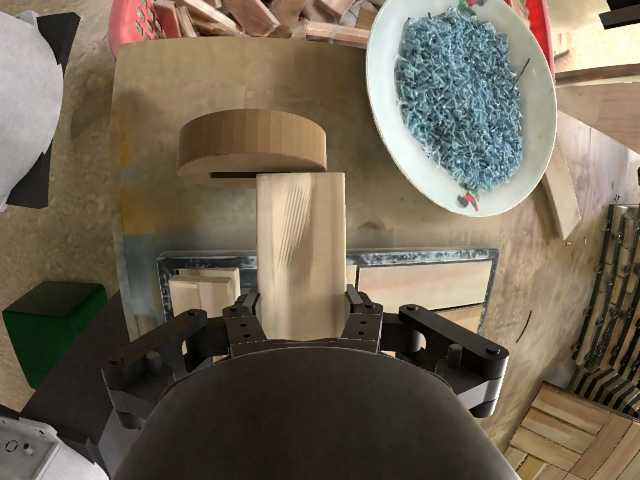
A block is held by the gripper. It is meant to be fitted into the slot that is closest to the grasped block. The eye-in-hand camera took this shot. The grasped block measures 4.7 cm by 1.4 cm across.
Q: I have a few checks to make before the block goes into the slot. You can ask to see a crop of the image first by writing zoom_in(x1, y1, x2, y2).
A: zoom_in(130, 100, 490, 460)
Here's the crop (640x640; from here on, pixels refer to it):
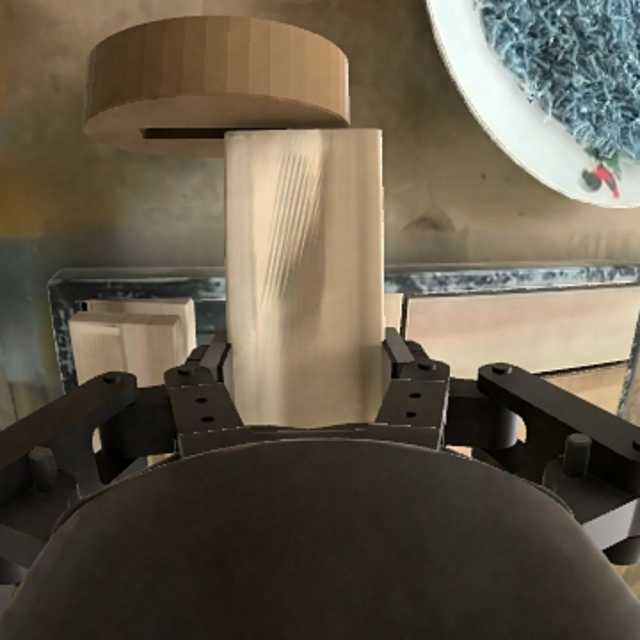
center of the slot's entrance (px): (215, 133)
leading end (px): (302, 133)
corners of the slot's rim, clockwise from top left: (137, 128), (293, 128), (287, 139), (144, 139)
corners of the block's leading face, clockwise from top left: (223, 131), (381, 128), (376, 137), (230, 139)
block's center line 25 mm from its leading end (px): (303, 214)
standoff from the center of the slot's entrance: 2.5 mm
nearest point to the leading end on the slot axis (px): (215, 141)
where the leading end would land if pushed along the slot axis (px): (302, 125)
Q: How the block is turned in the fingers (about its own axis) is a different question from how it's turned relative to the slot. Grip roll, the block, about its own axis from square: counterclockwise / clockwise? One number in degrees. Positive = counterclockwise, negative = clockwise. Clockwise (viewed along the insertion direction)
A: 1
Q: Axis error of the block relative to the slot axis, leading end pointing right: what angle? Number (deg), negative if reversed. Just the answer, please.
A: 0
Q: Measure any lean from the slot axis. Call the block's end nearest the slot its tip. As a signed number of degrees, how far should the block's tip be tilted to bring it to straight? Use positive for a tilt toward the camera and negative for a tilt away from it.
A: -2°
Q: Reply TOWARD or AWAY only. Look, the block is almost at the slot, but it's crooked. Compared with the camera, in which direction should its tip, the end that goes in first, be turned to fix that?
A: AWAY
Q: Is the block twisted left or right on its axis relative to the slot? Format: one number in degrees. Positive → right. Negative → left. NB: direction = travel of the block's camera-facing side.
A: -10
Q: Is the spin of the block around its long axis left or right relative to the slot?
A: left
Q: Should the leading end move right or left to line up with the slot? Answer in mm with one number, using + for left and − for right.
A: 27.6
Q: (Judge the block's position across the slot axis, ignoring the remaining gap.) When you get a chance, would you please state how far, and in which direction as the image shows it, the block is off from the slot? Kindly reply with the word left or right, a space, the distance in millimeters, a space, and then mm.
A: right 27.6 mm
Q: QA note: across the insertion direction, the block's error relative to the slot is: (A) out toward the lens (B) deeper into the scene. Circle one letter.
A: A
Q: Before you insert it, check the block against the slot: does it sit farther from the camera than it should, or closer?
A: Closer
